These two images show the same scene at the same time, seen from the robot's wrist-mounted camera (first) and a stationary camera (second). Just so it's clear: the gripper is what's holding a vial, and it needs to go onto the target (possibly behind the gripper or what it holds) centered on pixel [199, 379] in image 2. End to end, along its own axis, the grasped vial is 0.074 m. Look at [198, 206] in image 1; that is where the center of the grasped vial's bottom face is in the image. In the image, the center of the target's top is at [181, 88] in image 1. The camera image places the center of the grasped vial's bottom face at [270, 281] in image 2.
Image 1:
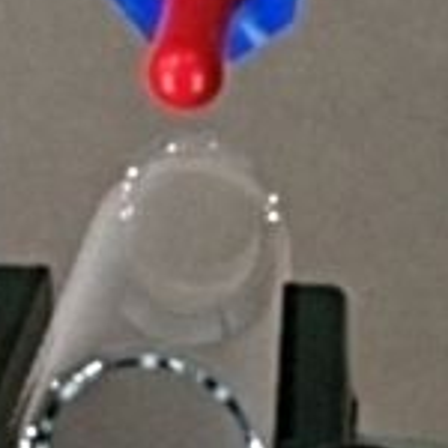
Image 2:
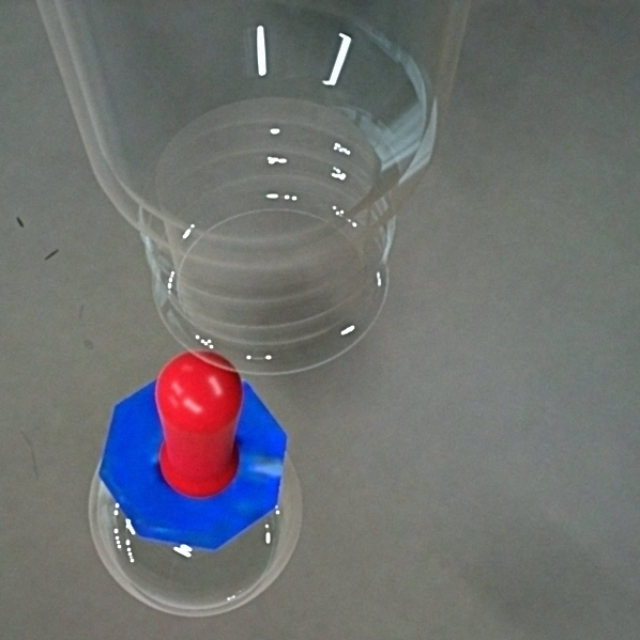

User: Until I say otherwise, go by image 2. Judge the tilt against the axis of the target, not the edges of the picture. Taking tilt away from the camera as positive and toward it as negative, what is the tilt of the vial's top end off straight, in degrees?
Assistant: +10°
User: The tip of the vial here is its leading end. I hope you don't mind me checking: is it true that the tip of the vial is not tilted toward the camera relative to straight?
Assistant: No
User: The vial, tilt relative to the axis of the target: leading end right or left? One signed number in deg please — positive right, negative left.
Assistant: 8
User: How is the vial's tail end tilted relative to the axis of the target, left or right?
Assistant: Left
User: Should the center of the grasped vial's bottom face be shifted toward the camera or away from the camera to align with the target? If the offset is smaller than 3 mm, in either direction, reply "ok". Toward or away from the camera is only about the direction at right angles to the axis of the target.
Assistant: ok
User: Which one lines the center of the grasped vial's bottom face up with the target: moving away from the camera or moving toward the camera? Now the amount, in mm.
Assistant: Toward, 0.8 mm
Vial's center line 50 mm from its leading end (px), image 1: [165, 363]
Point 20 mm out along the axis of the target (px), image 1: [166, 152]
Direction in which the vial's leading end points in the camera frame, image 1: [0.04, -0.17, 0.98]
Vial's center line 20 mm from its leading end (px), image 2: [260, 104]
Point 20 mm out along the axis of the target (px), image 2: [199, 312]
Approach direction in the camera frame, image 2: [-0.05, 0.30, 0.95]
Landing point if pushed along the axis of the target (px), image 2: [251, 379]
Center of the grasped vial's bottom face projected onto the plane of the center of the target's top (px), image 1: [215, 115]
